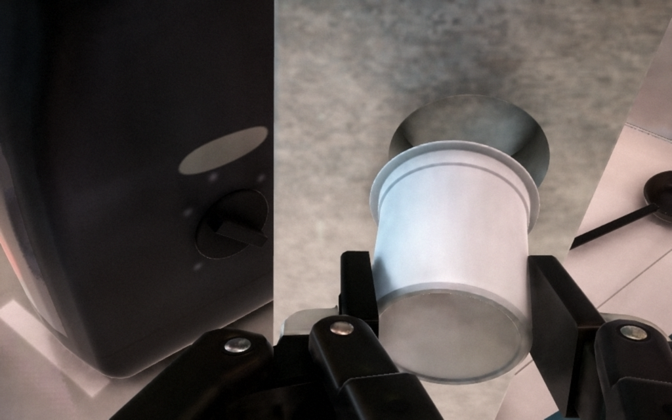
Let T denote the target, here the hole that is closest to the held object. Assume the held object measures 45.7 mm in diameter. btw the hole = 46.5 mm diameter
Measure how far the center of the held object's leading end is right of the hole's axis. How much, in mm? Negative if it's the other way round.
-3.6
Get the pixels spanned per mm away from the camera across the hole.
2.6
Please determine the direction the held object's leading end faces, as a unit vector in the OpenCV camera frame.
[0.15, -0.68, 0.71]
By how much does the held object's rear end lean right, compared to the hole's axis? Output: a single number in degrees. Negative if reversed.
0
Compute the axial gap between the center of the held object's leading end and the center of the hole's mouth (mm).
19.4
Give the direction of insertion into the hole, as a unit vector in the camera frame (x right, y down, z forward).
[0.15, -0.68, 0.72]
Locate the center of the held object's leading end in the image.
(452, 203)
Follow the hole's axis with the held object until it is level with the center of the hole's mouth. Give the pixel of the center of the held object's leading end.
(454, 159)
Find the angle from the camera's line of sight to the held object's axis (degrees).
43
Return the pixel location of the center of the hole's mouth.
(467, 160)
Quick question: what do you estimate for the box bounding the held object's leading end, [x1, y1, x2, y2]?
[370, 138, 539, 260]
